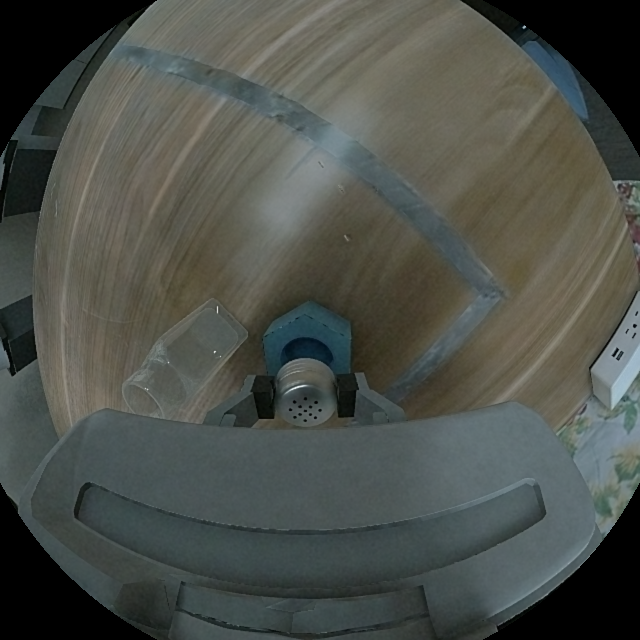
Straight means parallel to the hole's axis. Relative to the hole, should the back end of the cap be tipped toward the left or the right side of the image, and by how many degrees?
Toward the left side, 7 degrees
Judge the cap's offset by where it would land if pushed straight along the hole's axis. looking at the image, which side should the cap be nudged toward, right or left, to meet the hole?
left
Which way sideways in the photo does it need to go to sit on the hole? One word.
left
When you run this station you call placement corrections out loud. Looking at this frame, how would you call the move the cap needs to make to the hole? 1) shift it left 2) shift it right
1
